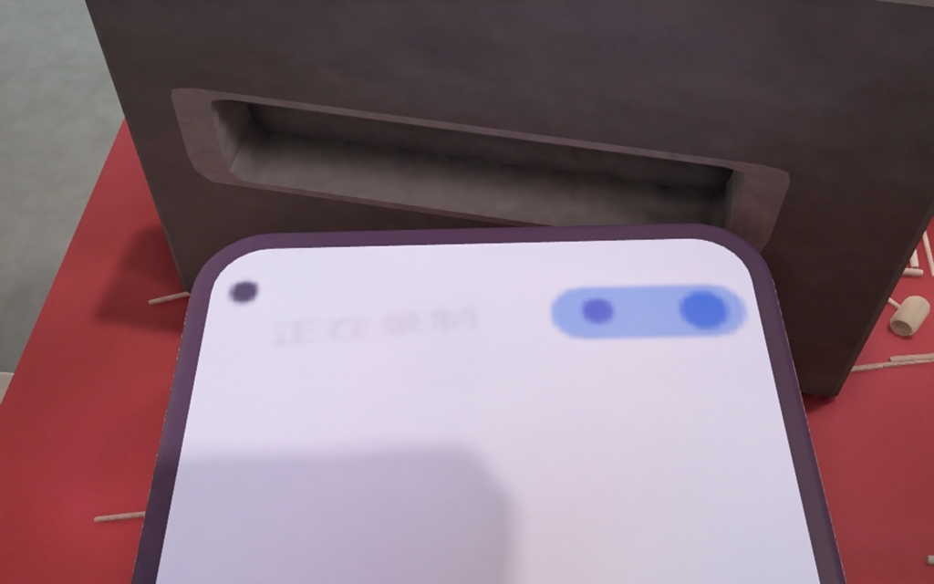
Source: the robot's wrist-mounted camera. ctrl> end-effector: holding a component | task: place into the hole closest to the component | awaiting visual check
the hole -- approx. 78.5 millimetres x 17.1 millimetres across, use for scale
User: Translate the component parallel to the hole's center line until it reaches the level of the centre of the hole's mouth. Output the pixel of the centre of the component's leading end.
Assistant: (498, 179)
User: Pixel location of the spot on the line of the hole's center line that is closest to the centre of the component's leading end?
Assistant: (448, 250)
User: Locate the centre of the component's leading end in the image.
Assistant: (480, 255)
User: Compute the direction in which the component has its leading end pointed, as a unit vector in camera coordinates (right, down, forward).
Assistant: [0.00, -0.79, 0.62]
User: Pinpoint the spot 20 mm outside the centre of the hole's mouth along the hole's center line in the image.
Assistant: (441, 276)
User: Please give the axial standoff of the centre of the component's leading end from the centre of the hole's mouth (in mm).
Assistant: 15
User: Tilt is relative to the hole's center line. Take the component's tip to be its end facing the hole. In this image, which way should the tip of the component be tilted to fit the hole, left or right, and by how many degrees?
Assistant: Right, 11 degrees
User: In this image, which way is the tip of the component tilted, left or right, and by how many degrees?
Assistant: Left, 11 degrees
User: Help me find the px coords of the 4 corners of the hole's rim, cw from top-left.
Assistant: (207, 96), (748, 170), (723, 250), (228, 178)
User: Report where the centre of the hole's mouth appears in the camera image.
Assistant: (469, 174)
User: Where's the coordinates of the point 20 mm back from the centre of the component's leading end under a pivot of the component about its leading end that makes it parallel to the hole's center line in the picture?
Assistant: (451, 372)
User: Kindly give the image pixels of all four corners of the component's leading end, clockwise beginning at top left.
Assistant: (235, 229), (725, 217), (710, 279), (254, 290)
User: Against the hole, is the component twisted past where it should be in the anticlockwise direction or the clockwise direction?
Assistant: anticlockwise
